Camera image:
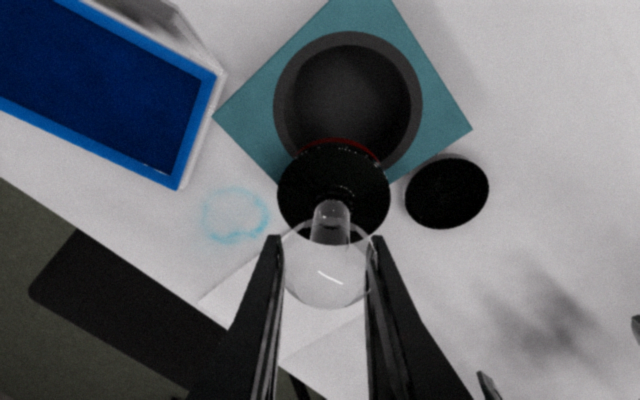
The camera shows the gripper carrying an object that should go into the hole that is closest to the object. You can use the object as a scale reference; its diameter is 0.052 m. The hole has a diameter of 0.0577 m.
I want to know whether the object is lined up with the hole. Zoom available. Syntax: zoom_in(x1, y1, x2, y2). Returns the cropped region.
zoom_in(120, 0, 500, 380)
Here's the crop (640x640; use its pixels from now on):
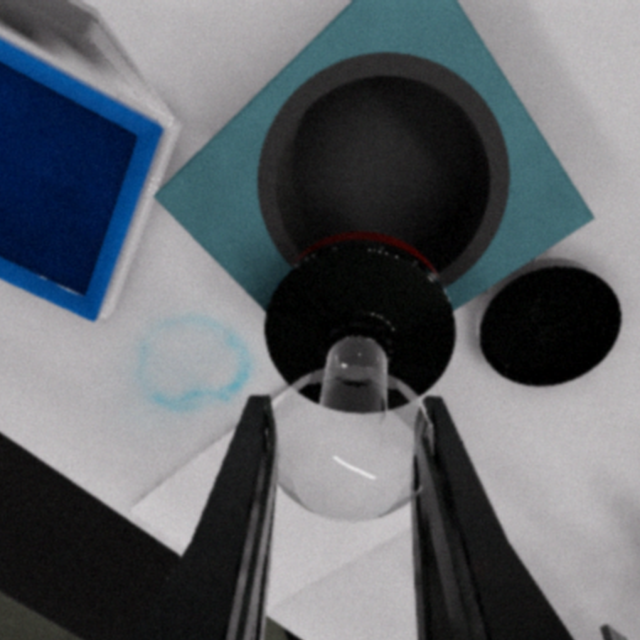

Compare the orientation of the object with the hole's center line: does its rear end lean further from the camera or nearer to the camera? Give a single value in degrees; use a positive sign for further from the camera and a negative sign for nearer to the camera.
1

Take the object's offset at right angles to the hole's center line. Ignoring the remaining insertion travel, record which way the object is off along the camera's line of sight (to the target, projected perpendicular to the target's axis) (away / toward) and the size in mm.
Away, 34.1 mm

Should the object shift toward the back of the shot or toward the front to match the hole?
Toward the front

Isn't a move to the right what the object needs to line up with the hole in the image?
Yes

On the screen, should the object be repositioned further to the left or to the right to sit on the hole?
It should be repositioned further to the right.

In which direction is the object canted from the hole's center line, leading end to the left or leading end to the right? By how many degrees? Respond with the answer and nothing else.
Right, 1°
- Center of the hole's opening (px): [381, 193]
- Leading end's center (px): [361, 311]
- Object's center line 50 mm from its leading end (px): [352, 417]
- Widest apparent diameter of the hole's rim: 217 px
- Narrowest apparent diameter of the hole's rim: 211 px
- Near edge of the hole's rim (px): [386, 75]
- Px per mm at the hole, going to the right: 3.7
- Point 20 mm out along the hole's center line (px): [381, 214]
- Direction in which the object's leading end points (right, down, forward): [0.08, -0.50, 0.86]

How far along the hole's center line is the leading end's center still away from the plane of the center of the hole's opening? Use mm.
Hard to tell when looking along the axis: roughly 0 to 11 mm. A look from the side would help.
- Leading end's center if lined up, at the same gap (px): [381, 196]
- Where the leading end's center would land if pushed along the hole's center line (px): [361, 305]
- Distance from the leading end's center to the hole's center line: 34.4 mm
